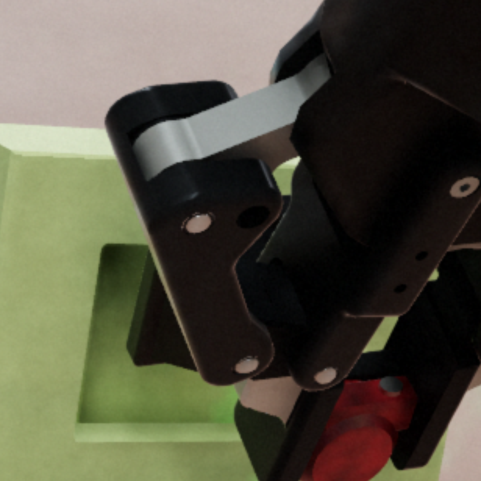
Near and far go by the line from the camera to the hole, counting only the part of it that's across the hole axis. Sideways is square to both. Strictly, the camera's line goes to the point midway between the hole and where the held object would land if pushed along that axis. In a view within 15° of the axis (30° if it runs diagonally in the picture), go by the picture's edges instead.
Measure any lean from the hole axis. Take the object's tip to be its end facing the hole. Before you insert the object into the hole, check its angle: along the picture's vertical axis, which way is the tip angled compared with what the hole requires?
Up
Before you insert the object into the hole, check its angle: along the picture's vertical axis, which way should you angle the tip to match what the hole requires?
Down
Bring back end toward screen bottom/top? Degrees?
Toward screen top, 22.9°
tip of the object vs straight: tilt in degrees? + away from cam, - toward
-11.5°
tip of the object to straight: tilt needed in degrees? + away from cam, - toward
+11.5°
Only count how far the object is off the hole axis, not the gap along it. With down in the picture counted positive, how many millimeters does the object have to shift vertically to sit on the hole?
20.3 mm
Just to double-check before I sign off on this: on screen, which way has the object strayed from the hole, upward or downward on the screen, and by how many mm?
Upward, 20.3 mm
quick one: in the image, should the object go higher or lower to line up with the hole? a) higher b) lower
b
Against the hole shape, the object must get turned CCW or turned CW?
CW
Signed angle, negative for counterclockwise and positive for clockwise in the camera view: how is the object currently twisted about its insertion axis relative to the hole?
-9.9°
